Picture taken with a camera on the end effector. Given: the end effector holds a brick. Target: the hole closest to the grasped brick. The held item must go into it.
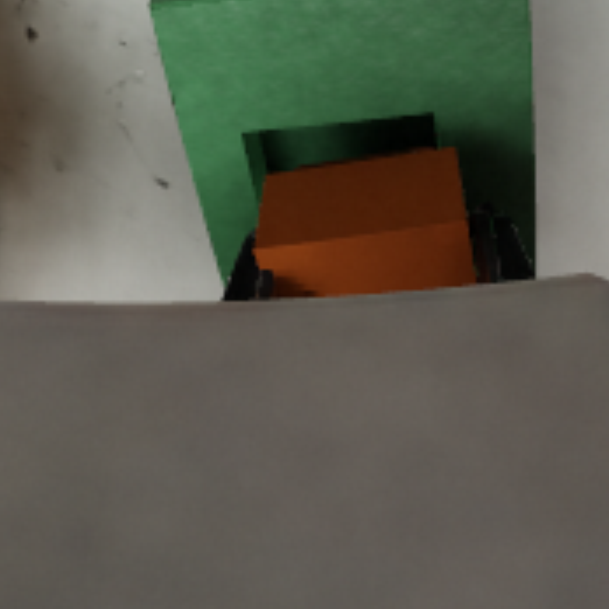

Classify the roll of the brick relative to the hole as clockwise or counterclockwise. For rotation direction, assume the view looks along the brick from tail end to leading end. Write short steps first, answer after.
Across its leading end, its midline runs from (302, 224) to (450, 202)
Matched to the hole, that would run from (301, 220) to (450, 206)
So it's rolled about 4° counterclockwise
=> Counterclockwise

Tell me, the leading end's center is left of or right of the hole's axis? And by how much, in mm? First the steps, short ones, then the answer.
Leading end at (375, 214), hole at (350, 200)
Gap along the axis ≈ 3.6 mm
Pushed straight in, it lands at (375, 201)
Its miss has a component of 24.9 px right
Scale that way ≈ 5.54 px/mm
Offset = 24.9 / 5.54 = 4.5 mm
=> Right, 4.5 mm

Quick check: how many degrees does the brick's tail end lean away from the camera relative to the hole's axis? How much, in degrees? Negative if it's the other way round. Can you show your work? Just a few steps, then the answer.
If it were straight, the brick would be seen about 39° from end-on
It's seen about 39° from end-on
Its tail end leans 39 - 39 = 0°
=> 0

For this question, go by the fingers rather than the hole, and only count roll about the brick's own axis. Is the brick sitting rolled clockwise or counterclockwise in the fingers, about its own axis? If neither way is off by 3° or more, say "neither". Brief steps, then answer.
Across its leading end, its midline runs from (302, 224) to (450, 202)
Square in the fingers, that would run from (301, 218) to (450, 208)
So it's rolled about 5° counterclockwise
=> Counterclockwise

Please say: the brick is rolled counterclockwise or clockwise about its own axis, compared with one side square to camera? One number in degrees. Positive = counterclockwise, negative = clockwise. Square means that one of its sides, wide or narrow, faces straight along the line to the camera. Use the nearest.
9

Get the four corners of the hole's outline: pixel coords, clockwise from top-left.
(240, 132), (436, 112), (449, 259), (274, 275)

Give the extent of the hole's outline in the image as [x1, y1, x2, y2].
[240, 112, 449, 275]

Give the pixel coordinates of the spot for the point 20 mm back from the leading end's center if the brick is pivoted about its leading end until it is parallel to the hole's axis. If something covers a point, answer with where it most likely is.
(378, 291)
